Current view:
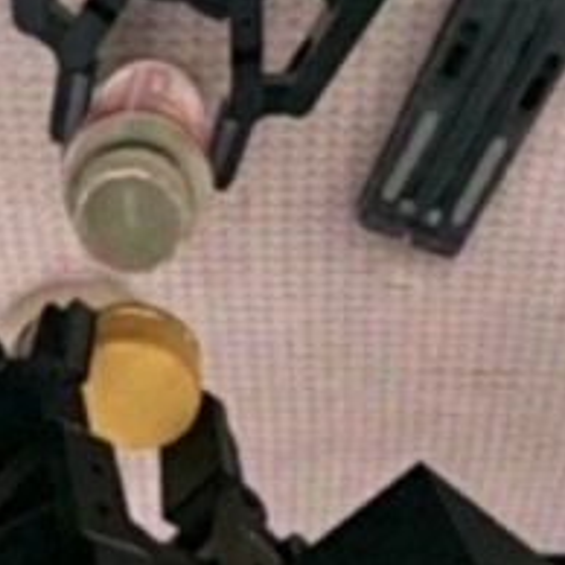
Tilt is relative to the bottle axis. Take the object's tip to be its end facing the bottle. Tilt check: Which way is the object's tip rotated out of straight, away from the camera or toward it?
The tip is rotated 5.8° toward the camera.
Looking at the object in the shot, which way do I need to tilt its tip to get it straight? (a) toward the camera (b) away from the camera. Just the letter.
b
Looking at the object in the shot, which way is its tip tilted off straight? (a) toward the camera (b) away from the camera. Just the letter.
a
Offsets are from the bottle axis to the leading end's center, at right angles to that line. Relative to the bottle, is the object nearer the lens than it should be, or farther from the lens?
Farther
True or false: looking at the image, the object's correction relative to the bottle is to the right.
False
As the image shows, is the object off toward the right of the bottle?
Yes
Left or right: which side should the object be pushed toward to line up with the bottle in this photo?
left
